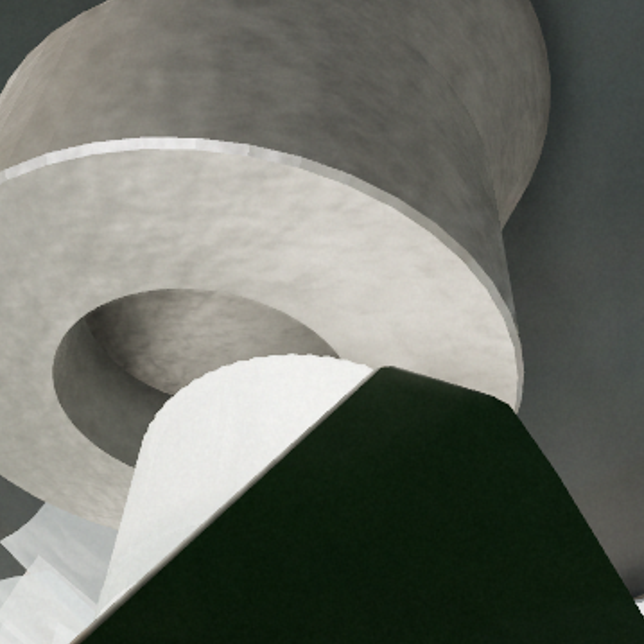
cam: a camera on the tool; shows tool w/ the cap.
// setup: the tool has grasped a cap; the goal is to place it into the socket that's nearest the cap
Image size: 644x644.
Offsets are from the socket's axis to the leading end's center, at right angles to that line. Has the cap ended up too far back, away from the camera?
No
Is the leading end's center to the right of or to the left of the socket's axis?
right
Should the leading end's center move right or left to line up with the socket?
left
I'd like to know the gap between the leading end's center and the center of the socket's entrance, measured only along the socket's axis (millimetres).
9
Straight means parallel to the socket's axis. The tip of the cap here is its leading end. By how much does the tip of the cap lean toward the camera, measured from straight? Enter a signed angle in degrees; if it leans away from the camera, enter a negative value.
-6°
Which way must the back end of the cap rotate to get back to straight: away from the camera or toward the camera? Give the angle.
Away from the camera, 6°
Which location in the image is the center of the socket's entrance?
x=203, y=401
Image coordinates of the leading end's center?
x=300, y=469
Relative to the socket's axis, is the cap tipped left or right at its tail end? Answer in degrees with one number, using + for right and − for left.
0
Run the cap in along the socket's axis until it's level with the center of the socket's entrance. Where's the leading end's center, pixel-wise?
x=305, y=397
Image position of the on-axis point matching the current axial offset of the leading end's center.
x=191, y=471
